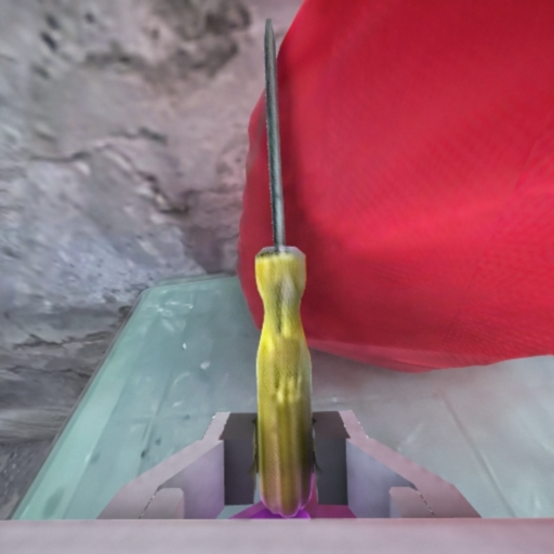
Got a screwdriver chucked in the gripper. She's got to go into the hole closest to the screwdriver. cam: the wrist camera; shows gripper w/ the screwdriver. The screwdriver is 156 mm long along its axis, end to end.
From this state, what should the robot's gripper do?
Swing the screwdriver's tail end 4° to the left and 21° away from the viewer, pivoting on its leading end. Shift the screwdriver 3.9 mm to the left and 6.0 mm toward the viewer. Then guide it straight in.
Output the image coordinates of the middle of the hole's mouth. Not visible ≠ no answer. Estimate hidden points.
(275,526)
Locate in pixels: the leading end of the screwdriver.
(285,497)
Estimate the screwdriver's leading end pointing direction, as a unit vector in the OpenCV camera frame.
[0.03, 1.00, 0.01]
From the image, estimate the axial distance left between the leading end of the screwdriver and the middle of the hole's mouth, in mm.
3.7
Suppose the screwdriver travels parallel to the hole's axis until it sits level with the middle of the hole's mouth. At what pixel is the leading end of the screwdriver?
(287,512)
